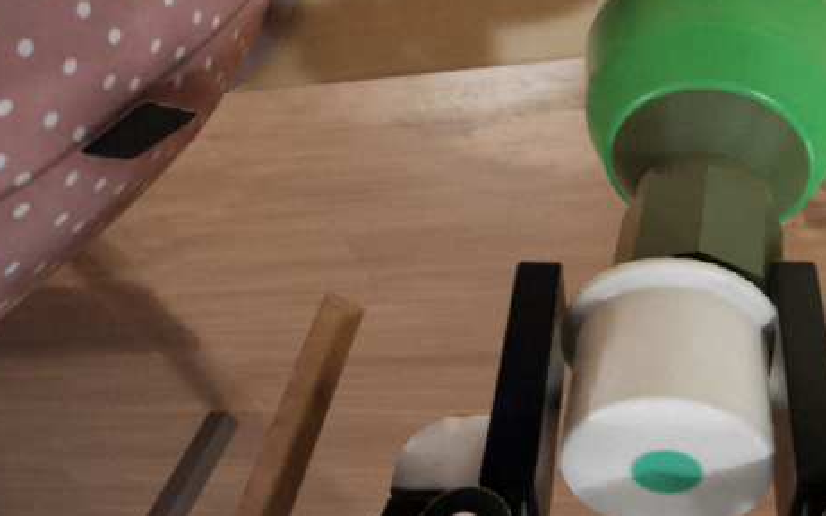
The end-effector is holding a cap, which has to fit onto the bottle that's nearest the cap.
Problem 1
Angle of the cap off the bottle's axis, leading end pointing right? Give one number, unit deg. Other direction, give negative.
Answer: -4
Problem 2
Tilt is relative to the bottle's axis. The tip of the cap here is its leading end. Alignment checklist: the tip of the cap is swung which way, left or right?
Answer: left
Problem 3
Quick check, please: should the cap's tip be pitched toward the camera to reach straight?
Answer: Yes
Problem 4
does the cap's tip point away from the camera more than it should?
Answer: yes
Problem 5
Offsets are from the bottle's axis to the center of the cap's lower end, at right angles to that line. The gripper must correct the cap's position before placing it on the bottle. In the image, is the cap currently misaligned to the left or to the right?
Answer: To the left
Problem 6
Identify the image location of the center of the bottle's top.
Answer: (693, 309)
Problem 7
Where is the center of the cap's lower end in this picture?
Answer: (672, 337)
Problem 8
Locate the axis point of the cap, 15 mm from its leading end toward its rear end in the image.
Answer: (668, 418)
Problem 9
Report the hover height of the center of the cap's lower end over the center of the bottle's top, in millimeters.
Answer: 5.6
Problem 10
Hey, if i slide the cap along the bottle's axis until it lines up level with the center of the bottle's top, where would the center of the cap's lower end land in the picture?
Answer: (676, 308)
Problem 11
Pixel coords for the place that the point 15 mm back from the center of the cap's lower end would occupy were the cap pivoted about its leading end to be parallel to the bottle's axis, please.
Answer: (660, 424)
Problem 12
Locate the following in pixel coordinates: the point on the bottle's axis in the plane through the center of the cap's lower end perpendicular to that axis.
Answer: (690, 337)
